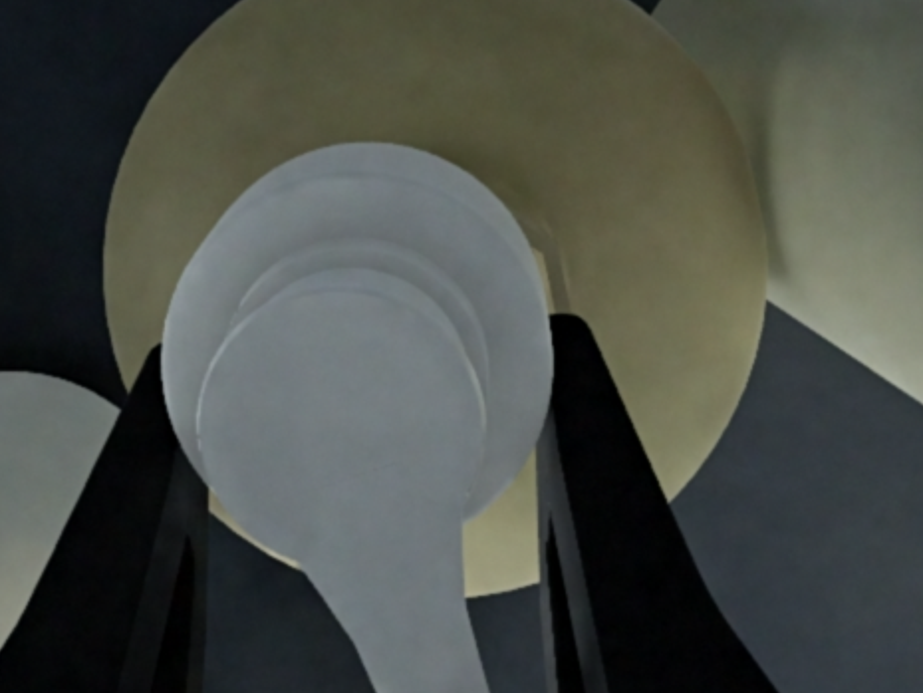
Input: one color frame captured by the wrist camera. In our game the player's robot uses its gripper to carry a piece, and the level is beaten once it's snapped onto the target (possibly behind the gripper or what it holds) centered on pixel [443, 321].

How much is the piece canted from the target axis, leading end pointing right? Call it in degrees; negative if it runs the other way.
2
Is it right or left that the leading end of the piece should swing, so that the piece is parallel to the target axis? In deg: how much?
Left, 2°
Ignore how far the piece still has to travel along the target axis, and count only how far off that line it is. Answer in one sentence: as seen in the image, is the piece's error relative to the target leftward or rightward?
Its error is leftward.
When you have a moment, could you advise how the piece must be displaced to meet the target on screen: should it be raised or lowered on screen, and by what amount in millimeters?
Lowered, 2 mm
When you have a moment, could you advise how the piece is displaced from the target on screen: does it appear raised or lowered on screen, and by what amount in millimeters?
Raised, 2 mm
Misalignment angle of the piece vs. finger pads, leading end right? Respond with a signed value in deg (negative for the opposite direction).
1
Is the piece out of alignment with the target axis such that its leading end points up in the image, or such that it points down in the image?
Up
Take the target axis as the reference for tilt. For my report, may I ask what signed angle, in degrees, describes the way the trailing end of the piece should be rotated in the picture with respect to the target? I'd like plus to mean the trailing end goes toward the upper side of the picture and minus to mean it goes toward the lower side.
+2°
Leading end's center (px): (368, 318)
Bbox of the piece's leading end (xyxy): [193, 142, 544, 488]
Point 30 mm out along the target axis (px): (452, 381)
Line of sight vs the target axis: 8°
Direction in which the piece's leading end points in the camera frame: [0.04, -0.14, 0.99]
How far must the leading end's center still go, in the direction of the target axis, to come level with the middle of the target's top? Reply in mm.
Hard to tell when looking along the axis: probably 0 to 12 mm. A look from the side would settle it.
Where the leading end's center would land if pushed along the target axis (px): (370, 302)
